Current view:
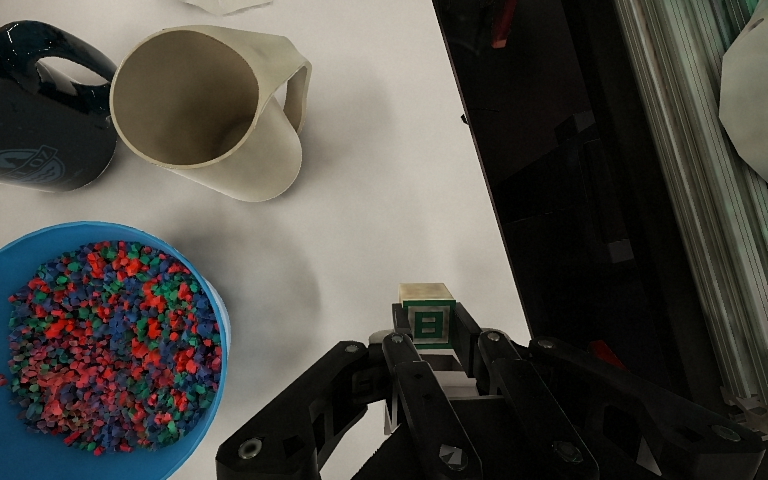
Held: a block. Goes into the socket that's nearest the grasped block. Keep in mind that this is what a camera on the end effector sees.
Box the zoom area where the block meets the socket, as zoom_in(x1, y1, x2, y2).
zoom_in(340, 280, 510, 450)
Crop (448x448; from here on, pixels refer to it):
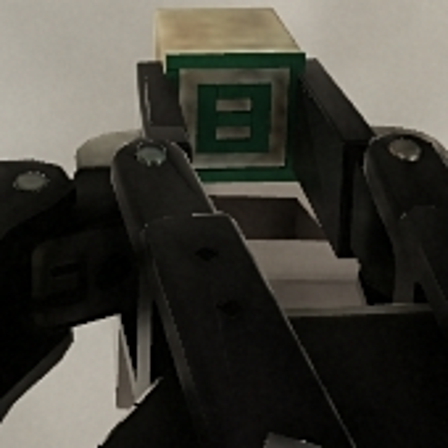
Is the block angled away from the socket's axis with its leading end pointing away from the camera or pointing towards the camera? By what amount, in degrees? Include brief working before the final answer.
If it were straight, the block would be seen about 76° from end-on
It's seen about 61° from end-on
Its back end leans 76 - 61 = 15° towards the camera, so its leading end points away from the camera
Answer: 15° away
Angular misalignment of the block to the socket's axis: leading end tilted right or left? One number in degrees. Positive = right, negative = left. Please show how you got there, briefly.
Leading end at [220, 148]
20 mm back along its center line: [223, 63]
If it were straight, that would be at [222, 57]
The difference has a component of 1.1 px right
At about 4.57 px/mm, that's 1.1 / 4.57 = 0.2 mm
Its back end leans asin(0.2 / 20) = 1° that way, so its leading end points left
Answer: -1
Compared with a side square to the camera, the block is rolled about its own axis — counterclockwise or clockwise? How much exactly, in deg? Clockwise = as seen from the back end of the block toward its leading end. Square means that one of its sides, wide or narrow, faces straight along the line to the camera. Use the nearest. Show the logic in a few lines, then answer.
Across its leading end, its midline runs from [157, 149] to [282, 146]
Square to the camera, that would run from [157, 143] to [284, 152]
So it's rolled about 10° counterclockwise
Answer: 10° counterclockwise
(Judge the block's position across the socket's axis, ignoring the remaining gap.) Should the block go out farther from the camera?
Yes
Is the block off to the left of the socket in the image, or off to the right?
It's off to the left.
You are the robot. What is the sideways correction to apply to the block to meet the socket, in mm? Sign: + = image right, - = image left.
+6.9 mm
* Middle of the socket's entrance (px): [249, 216]
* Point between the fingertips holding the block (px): [226, 103]
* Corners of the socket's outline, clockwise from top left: [178, 194], [296, 197], [332, 241], [194, 238]
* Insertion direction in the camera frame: [-0.03, 1.00, -0.06]
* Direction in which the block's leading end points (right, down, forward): [0.00, 0.98, 0.20]
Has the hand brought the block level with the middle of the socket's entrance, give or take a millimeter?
No
